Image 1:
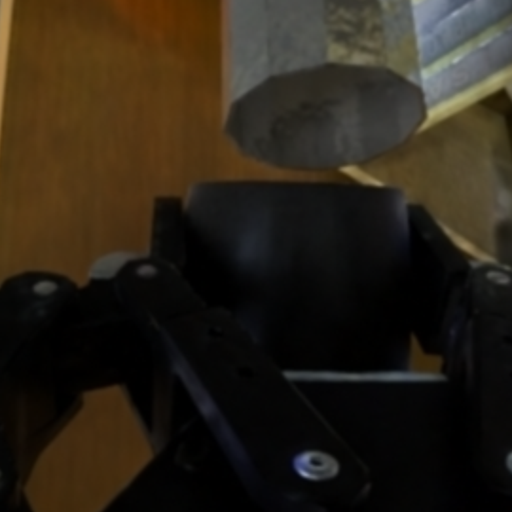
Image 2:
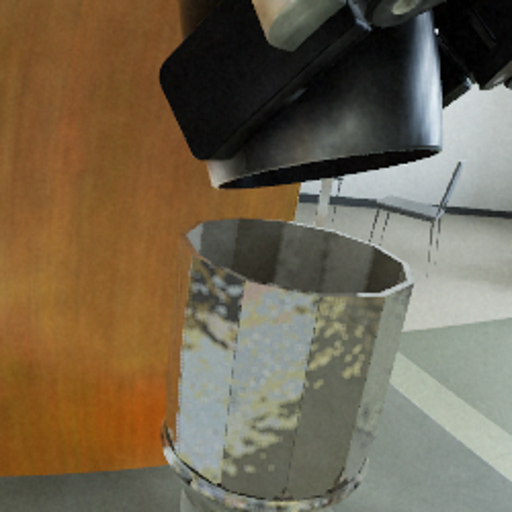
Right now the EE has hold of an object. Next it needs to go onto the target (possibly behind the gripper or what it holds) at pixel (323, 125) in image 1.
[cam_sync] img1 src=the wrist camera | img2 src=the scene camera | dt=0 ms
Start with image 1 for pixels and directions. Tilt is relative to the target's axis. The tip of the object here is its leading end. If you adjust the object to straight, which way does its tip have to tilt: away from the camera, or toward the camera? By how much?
Away from the camera, 23 degrees

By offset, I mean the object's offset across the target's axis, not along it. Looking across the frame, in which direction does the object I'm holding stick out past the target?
To the left.

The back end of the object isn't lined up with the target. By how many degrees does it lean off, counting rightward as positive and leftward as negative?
-6°

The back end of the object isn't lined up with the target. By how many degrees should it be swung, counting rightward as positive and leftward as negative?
+6°

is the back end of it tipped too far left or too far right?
left
